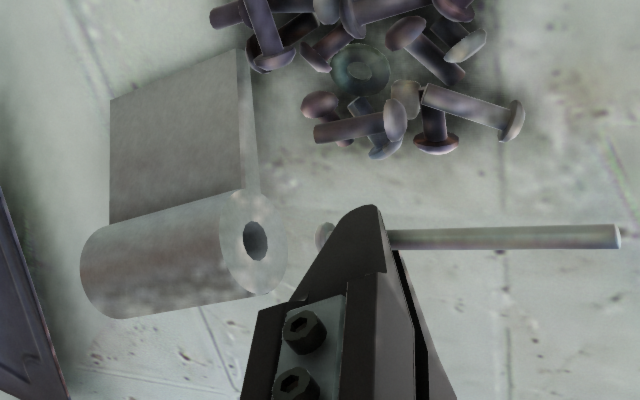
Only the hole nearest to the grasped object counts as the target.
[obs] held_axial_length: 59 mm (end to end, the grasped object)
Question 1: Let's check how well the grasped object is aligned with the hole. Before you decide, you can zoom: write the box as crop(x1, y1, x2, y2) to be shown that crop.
crop(210, 100, 480, 370)
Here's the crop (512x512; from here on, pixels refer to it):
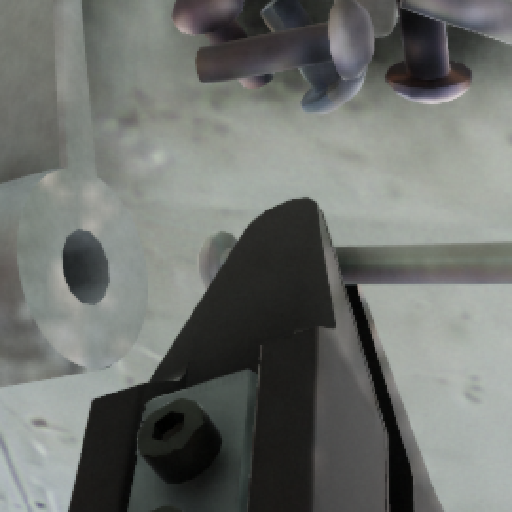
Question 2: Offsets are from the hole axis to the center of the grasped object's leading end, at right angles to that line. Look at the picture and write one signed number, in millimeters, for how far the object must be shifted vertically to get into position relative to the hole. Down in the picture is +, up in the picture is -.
-3 mm
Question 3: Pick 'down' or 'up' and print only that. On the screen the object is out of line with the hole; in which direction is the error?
down
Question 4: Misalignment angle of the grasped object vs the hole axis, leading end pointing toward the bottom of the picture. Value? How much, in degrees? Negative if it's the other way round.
-7.8
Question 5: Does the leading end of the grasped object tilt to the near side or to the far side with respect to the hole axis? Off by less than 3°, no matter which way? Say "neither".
Far side
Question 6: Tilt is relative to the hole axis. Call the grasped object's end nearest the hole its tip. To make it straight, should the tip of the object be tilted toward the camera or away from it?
The tip should be tilted 10.2° toward the camera.
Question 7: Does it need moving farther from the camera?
No.
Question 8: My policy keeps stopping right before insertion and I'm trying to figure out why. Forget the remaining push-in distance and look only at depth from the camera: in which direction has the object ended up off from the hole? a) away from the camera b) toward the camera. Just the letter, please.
a
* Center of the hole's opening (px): [86, 267]
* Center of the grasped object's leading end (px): [208, 264]
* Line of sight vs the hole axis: 51.7°
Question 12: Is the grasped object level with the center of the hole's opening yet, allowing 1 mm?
No
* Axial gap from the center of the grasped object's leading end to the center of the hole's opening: 14 mm
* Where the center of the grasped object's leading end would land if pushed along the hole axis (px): [106, 286]
